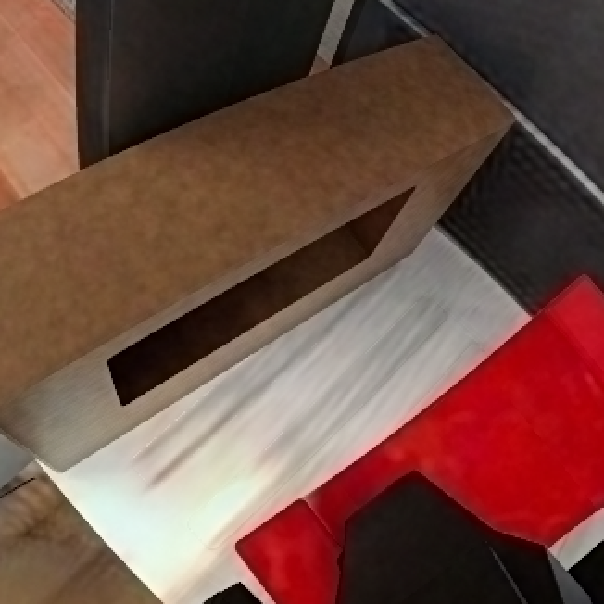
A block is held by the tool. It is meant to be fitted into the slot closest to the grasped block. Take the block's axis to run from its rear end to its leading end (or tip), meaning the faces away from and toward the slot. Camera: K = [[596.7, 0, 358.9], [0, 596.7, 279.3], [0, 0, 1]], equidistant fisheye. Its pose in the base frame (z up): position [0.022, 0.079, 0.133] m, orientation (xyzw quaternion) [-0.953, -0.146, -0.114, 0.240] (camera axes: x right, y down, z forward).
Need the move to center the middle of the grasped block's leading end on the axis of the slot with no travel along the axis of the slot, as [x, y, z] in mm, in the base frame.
[-0.2, -0.2, -16.9]
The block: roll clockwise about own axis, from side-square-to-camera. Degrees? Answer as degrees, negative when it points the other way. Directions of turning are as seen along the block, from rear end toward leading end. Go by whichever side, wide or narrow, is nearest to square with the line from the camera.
18
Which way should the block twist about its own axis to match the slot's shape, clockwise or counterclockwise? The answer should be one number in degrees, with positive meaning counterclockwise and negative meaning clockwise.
-7
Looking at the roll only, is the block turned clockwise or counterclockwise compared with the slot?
counterclockwise
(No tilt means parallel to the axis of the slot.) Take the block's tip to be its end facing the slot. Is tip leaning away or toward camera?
away
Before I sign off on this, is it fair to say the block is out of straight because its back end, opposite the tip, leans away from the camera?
No
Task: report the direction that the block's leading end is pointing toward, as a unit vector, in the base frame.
[-0.78, 0.62, -0.07]
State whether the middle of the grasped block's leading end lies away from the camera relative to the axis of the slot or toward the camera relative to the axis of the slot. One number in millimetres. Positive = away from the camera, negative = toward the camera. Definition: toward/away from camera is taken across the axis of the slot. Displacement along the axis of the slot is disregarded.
-15.4
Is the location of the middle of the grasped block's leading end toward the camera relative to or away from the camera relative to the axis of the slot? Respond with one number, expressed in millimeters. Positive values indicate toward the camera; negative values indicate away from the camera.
15.4
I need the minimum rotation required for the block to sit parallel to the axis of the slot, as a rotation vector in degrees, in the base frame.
[3, 3, 1]
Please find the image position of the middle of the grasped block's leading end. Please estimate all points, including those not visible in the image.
(410, 418)
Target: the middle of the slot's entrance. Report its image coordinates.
(266, 297)
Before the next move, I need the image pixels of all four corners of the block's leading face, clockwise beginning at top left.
(230, 545), (586, 270), (514, 337), (240, 544)
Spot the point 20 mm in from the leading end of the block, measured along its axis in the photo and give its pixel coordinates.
(495, 524)
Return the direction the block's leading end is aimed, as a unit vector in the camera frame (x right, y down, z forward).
[-0.61, -0.75, 0.25]
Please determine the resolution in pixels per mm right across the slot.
5.6
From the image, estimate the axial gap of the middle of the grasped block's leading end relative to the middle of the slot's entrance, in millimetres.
31.2 mm
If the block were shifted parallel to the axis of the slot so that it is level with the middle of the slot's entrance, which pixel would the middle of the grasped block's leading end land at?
(284, 252)
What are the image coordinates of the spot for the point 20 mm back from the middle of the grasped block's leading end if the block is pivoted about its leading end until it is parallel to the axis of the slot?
(492, 523)
